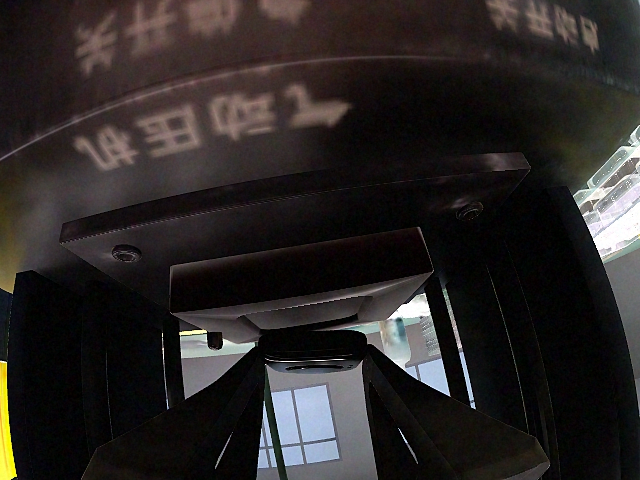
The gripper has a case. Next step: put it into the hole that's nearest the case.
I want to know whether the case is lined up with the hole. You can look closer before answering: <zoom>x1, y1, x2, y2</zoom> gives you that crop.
<zoom>160, 220, 380, 440</zoom>
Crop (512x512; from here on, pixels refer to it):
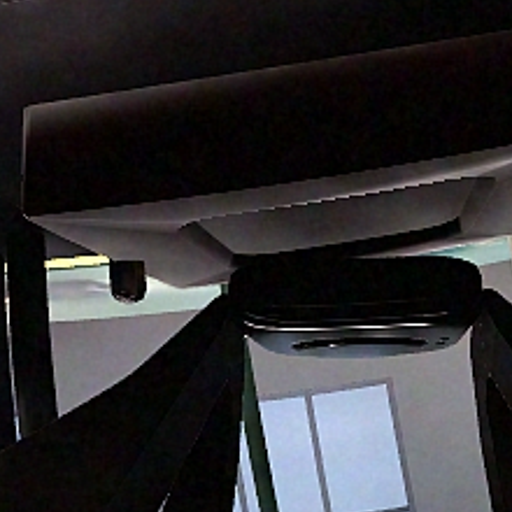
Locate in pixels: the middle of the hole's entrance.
(344, 234)
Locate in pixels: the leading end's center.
(357, 286)
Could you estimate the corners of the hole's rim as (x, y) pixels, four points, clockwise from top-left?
(162, 223), (507, 168), (465, 237), (235, 274)
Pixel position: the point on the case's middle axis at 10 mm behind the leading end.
(359, 343)
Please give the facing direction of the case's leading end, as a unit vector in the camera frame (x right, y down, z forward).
[-0.04, -0.86, 0.51]
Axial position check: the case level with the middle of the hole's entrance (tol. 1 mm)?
no
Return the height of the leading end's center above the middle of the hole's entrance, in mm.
9 mm
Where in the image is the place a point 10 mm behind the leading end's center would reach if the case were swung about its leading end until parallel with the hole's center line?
(367, 343)
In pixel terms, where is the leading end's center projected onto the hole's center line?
(352, 284)
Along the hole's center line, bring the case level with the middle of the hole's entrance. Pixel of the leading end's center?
(349, 237)
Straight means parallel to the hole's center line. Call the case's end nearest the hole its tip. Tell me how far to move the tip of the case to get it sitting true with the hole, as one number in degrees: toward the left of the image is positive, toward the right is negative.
8°
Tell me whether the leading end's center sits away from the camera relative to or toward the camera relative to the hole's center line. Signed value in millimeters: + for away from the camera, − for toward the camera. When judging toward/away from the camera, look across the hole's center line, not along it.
4
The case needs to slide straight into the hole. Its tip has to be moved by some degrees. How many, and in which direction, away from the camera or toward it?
5 degrees, toward the camera.
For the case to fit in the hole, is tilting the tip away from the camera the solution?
No
